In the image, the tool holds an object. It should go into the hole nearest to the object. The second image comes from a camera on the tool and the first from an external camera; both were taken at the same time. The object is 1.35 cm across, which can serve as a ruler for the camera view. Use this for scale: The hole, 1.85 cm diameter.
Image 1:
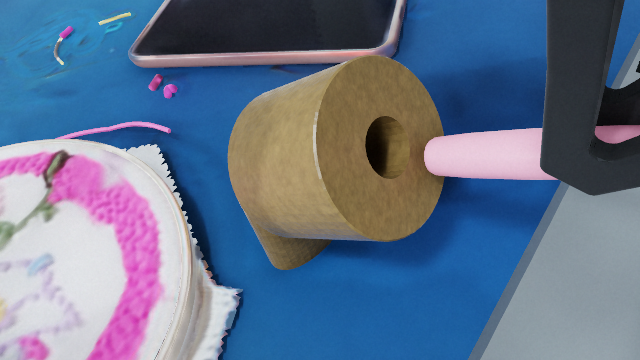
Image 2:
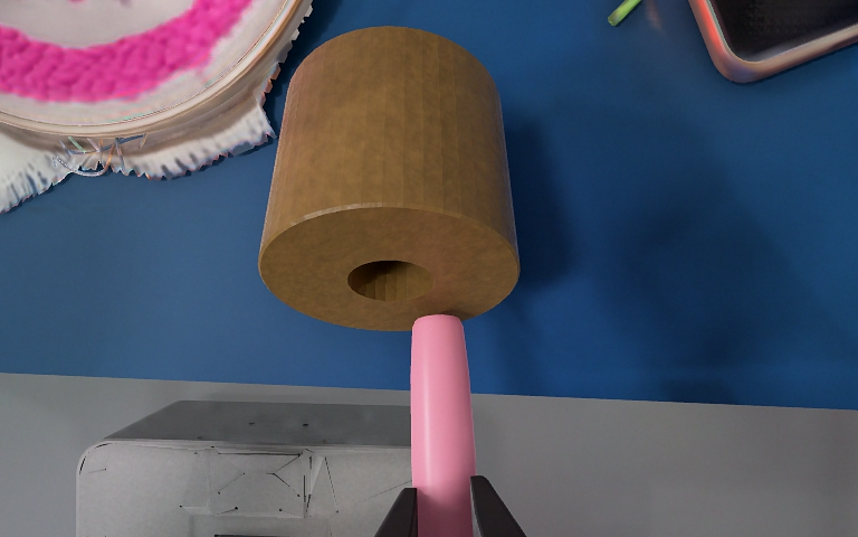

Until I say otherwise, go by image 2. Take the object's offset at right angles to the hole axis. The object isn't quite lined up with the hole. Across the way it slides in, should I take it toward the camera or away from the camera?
toward

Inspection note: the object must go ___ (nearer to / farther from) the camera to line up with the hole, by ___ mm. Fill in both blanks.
Nearer to, 12.4 mm

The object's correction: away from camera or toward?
Toward the camera.

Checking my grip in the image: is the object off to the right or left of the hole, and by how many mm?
Right, 10.3 mm

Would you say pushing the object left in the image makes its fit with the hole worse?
No

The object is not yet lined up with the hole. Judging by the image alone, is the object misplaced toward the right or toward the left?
Toward the right

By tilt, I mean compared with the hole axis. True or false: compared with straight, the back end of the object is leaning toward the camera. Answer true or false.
false
